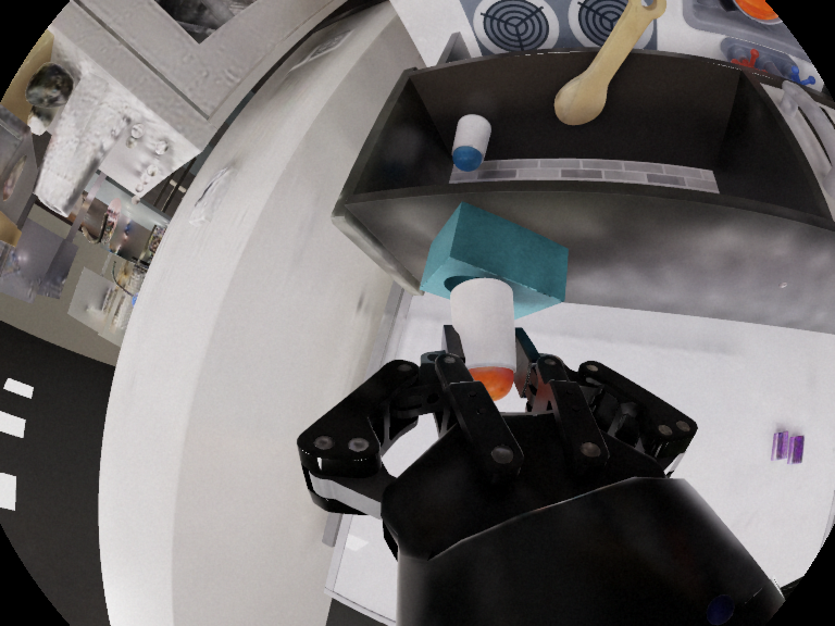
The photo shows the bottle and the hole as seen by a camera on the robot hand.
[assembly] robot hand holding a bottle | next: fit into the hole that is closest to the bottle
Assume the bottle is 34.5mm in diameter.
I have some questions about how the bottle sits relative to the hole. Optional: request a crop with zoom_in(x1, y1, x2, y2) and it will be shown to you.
zoom_in(360, 250, 590, 480)
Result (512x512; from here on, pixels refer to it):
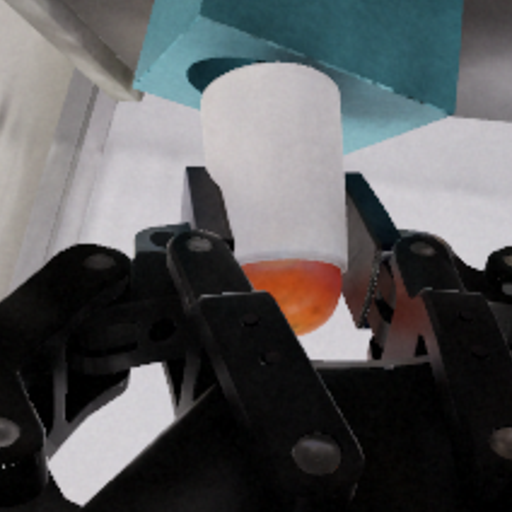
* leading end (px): [270, 96]
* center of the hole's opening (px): [254, 88]
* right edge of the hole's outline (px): [323, 102]
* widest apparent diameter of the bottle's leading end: 137 px
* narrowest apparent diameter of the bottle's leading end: 68 px
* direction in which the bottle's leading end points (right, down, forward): [0.03, -0.90, 0.44]
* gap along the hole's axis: 6 mm
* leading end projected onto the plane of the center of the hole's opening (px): [274, 75]
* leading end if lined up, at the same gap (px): [250, 108]
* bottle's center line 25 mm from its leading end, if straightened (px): [250, 193]

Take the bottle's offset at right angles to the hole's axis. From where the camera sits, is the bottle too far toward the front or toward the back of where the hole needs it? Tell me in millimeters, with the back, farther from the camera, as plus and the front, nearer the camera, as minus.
-12 mm

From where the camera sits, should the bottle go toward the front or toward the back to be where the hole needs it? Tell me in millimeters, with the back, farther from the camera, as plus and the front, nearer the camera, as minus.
+12 mm

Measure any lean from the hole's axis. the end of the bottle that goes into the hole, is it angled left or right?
left

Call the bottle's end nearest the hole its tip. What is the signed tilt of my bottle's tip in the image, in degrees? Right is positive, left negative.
-13.0°

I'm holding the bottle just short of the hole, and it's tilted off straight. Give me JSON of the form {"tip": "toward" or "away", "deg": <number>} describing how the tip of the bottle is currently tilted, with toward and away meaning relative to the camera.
{"tip": "away", "deg": 9.0}

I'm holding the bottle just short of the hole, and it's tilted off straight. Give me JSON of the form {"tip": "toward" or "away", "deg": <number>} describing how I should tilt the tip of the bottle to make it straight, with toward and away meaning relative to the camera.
{"tip": "toward", "deg": 9.0}
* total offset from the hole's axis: 12 mm
